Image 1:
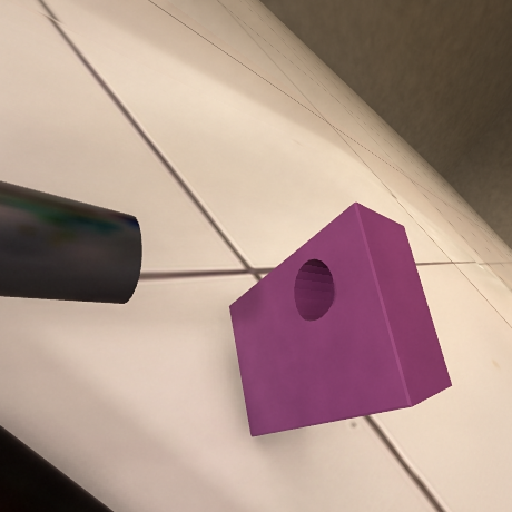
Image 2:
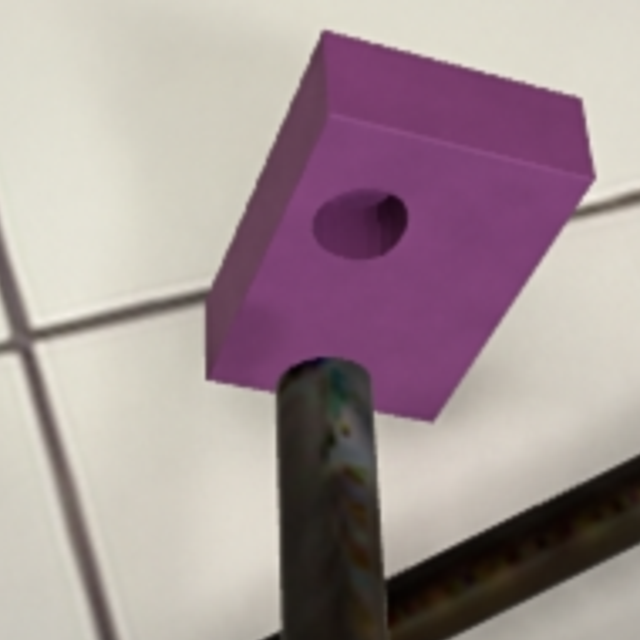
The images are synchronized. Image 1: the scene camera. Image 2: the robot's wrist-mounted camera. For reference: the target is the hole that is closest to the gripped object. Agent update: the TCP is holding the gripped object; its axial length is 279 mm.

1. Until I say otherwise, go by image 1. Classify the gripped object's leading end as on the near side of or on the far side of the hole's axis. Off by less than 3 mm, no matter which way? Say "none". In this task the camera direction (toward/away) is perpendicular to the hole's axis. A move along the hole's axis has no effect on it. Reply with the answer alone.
Far side
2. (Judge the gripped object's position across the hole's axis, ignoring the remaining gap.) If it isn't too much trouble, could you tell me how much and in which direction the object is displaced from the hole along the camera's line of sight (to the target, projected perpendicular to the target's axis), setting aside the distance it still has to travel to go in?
9.8 mm away from the camera
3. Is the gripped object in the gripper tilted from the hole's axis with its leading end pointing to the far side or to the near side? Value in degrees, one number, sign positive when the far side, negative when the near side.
2
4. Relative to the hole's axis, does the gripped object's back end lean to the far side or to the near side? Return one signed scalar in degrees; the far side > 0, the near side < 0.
-2
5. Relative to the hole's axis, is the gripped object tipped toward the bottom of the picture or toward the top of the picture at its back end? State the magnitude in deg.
3 degrees up
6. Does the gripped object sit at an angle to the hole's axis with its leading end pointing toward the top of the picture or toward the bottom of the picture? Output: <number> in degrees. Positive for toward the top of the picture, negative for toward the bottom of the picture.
-3
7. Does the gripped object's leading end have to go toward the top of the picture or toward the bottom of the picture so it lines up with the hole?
Down
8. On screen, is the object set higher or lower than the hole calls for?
higher
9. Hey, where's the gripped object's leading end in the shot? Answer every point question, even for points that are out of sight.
[128, 260]
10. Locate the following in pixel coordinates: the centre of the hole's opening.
[313, 291]
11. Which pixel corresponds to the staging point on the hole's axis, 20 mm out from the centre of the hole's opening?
[237, 283]
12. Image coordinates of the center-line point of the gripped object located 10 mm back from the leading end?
[40, 247]
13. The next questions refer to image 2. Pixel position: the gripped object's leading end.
[325, 390]
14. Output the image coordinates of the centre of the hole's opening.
[362, 225]
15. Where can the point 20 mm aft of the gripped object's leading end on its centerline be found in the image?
[329, 476]
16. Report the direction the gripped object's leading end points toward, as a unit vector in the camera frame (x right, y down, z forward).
[-0.04, -0.84, 0.55]
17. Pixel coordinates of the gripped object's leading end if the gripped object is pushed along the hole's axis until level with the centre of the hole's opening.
[316, 245]
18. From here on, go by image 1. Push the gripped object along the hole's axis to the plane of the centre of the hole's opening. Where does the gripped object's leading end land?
[294, 281]
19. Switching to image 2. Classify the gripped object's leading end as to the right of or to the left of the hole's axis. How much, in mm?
9.0 mm left
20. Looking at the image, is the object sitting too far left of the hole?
Yes
